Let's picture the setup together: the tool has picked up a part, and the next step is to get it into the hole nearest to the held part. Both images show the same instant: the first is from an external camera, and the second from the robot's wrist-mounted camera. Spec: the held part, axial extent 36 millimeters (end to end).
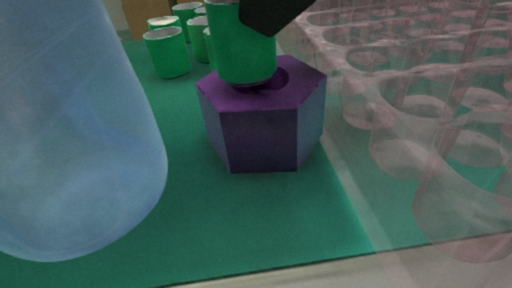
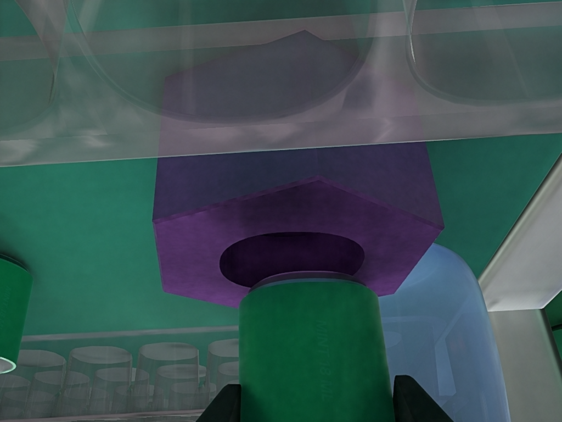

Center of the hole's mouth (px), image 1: (259, 78)
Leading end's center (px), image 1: (248, 75)
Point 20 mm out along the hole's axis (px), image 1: (256, 38)
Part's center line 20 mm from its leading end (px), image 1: (243, 33)
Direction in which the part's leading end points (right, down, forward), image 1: [0.09, 0.77, 0.63]
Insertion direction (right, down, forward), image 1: [0.08, 0.78, 0.63]
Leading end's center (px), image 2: (306, 288)
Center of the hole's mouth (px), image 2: (291, 264)
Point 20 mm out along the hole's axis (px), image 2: (297, 354)
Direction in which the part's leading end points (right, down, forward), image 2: [-0.04, -0.86, 0.51]
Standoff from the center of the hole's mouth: 3.6 mm
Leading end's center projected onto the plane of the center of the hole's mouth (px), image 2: (305, 274)
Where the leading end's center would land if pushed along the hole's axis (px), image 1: (248, 82)
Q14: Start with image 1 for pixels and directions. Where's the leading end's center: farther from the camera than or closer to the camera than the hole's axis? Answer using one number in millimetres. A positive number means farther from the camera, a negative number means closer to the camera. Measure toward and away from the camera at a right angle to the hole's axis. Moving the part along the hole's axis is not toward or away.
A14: -3.4
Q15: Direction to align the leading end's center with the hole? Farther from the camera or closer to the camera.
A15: Farther
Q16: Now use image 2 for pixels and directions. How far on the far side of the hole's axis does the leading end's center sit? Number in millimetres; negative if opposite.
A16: 5.7
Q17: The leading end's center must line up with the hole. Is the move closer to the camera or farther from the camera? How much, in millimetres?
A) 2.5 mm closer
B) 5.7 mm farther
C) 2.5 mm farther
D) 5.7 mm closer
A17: D
